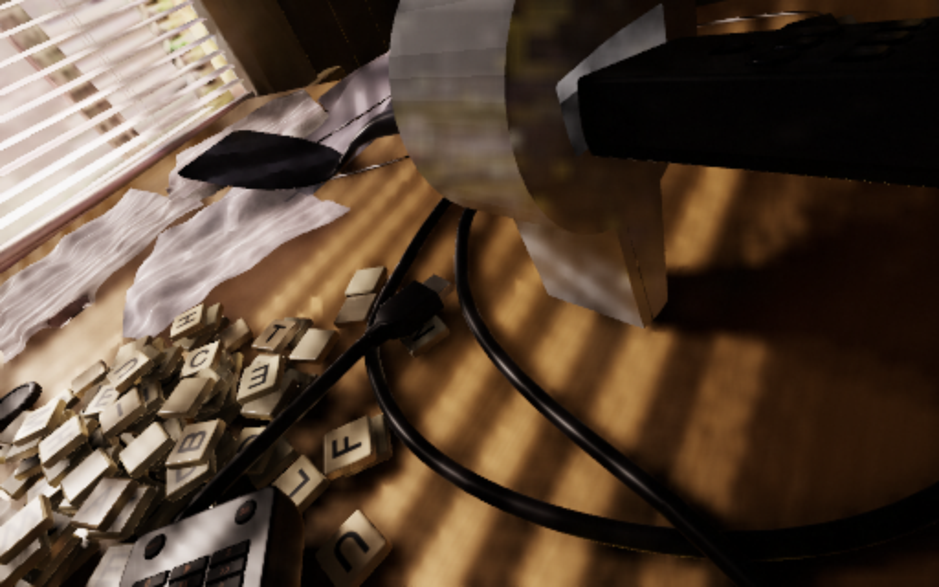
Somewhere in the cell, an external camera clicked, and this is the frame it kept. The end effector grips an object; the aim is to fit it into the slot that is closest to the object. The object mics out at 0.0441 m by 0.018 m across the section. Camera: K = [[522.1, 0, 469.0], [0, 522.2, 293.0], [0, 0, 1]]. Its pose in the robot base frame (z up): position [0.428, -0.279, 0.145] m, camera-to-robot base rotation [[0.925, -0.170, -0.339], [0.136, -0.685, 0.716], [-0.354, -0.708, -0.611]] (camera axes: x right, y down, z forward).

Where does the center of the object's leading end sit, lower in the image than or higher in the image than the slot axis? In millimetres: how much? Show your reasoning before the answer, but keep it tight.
Leading end at [629, 93], slot at [618, 77]
Gap along the axis ≈ 8.8 mm
Pushed straight in, it lands at [599, 93]
Its miss has a component of 15.1 px toward the bottom of the picture
Scale that way ≈ 4.21 px/mm
Offset = 15.1 / 4.21 = 3.6 mm
Answer: lower, 3.6 mm
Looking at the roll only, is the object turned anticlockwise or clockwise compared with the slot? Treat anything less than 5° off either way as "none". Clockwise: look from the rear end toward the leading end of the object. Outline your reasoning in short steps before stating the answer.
Across its leading end, its midline runs from [628, 55] to [630, 128]
Matched to the slot, that would run from [624, 58] to [634, 125]
So it's rolled about 12° clockwise
Answer: clockwise
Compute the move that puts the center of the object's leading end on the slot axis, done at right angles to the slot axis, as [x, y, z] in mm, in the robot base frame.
[5.2, 7.0, -0.5]
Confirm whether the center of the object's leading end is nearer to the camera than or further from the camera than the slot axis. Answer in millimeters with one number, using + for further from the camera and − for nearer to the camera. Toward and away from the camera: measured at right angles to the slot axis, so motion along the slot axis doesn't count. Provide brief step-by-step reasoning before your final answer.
Leading end at [629, 93], slot at [618, 77]
Gap along the axis ≈ 8.8 mm
Pushed straight in, it lands at [599, 93]
Its miss has a component of 18.0 px nearer to the camera
Scale that way ≈ 2.28 px/mm
Offset = 18.0 / 2.28 = 7.9 mm
Answer: -7.9
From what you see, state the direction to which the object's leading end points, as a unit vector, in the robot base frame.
[-0.82, 0.58, 0.00]
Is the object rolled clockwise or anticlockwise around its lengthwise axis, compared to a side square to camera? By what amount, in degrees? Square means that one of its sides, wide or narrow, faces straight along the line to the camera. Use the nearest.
anticlockwise, 14°
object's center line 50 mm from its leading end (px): [883, 91]
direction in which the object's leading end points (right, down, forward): [-0.68, -0.26, 0.69]
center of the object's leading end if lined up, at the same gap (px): [649, 77]
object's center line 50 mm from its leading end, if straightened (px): [881, 93]
